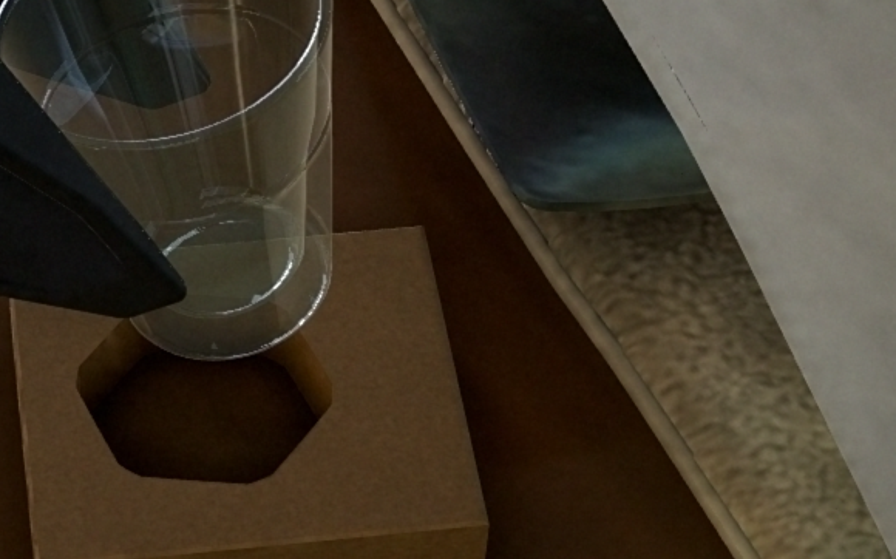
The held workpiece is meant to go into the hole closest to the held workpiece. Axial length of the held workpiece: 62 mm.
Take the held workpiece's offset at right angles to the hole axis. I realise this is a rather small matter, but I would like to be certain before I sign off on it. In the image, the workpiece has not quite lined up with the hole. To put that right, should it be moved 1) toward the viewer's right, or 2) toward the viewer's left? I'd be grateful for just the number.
2

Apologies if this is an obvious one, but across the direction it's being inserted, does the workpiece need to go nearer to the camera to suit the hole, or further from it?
further

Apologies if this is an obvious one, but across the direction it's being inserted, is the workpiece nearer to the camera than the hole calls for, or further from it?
nearer

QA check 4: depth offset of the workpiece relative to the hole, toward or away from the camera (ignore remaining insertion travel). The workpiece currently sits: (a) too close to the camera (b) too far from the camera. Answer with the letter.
a

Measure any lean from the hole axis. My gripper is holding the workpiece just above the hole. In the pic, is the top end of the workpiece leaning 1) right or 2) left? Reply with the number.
2

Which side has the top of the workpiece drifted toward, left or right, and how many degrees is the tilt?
Left, 10°

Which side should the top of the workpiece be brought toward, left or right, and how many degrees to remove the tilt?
Right, 10°
